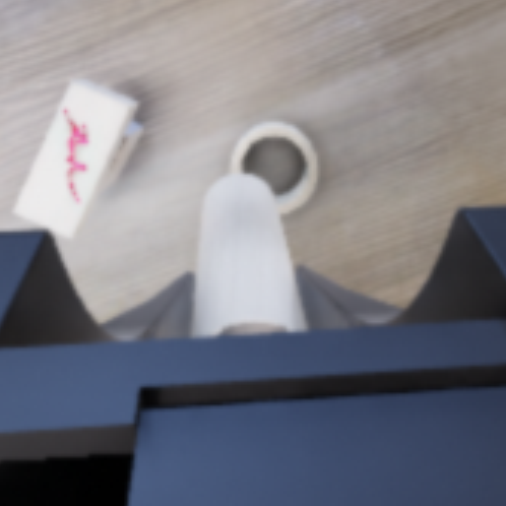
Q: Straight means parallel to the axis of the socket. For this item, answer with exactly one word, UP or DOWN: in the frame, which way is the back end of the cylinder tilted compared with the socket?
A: DOWN
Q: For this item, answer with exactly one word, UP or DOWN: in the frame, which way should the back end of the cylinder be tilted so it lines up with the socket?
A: UP
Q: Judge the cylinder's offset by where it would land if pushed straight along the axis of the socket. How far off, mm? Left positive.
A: 15 mm
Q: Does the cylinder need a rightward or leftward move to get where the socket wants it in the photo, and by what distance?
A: Rightward, 15 mm
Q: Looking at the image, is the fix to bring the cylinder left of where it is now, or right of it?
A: The fix is to bring it right.
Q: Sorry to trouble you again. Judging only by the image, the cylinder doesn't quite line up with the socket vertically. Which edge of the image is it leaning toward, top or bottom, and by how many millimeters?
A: Bottom, 7 mm
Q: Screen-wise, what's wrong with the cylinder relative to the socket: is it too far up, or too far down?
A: It's too far down on the screen.
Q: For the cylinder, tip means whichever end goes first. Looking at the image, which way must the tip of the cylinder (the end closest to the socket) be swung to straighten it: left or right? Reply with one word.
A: right
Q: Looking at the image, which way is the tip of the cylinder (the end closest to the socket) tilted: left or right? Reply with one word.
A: left
